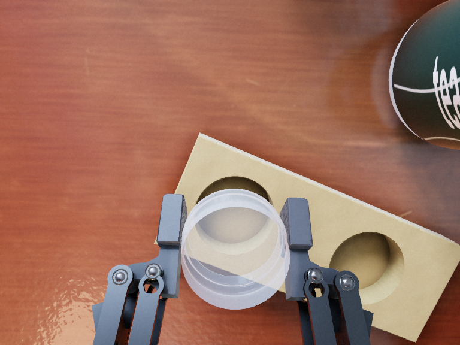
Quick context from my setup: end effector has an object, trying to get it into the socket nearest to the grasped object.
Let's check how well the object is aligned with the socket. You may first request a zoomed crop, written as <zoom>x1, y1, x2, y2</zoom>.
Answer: <zoom>150, 150, 320, 320</zoom>
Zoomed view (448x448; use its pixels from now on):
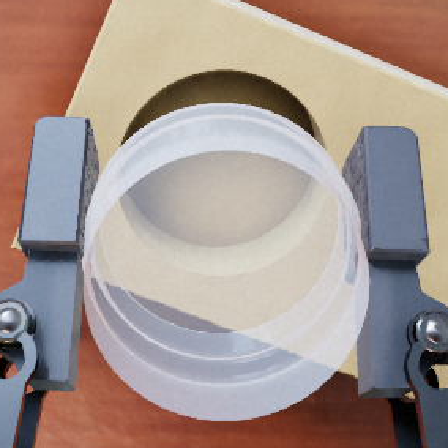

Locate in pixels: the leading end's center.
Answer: (219, 220)

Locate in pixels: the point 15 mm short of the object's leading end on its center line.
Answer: (223, 259)

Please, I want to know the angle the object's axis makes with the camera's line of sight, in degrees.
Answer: 19

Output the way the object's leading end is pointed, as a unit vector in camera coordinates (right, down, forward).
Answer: [-0.03, -0.17, 0.99]

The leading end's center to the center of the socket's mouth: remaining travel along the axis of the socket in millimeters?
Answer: 33.2 mm

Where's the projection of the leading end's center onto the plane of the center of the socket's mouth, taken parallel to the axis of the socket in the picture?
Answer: (207, 158)

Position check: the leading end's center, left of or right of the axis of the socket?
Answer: left

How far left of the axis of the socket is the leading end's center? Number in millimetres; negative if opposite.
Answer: +2.1

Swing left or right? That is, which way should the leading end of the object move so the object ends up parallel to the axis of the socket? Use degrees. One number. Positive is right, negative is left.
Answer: -2

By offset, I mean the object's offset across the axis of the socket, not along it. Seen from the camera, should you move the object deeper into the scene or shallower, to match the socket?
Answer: Deeper

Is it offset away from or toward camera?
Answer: Toward
